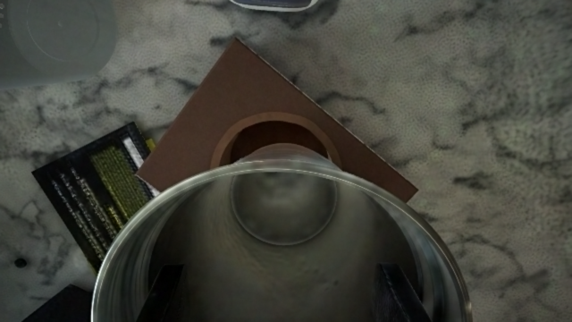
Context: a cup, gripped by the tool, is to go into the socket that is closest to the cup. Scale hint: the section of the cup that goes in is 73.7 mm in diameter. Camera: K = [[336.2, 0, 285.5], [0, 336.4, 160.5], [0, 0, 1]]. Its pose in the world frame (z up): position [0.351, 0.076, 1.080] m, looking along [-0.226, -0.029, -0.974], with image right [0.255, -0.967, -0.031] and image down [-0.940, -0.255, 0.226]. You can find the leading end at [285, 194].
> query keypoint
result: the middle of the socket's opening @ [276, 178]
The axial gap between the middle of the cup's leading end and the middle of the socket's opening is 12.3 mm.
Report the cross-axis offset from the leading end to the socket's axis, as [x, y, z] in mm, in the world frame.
[4.7, 7.6, 0.0]
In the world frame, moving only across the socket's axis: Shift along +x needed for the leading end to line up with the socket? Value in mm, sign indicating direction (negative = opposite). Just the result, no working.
4.7
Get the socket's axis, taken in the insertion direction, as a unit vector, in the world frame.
[0.00, 0.00, -1.00]
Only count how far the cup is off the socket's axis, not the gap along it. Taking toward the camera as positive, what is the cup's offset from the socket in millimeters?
-5.5 mm
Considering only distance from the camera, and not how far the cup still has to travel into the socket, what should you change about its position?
Move it closer to the camera
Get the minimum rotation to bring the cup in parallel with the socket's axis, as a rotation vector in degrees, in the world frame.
[-2, -1, 0]
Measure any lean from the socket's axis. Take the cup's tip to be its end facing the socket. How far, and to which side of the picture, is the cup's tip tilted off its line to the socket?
1.6° to the left
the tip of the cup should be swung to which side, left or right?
right
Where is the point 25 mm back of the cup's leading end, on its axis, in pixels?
[284, 208]
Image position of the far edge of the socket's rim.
[267, 231]
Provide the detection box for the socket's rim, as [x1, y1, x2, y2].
[218, 120, 334, 232]
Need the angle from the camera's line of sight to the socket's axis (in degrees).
16.3 degrees
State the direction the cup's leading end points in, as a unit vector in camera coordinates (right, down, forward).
[0.00, -0.22, 0.97]
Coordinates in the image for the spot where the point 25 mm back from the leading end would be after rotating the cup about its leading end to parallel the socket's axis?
[283, 209]
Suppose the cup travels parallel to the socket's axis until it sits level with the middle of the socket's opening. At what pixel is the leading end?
[285, 187]
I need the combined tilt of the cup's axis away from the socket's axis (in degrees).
1.6 degrees
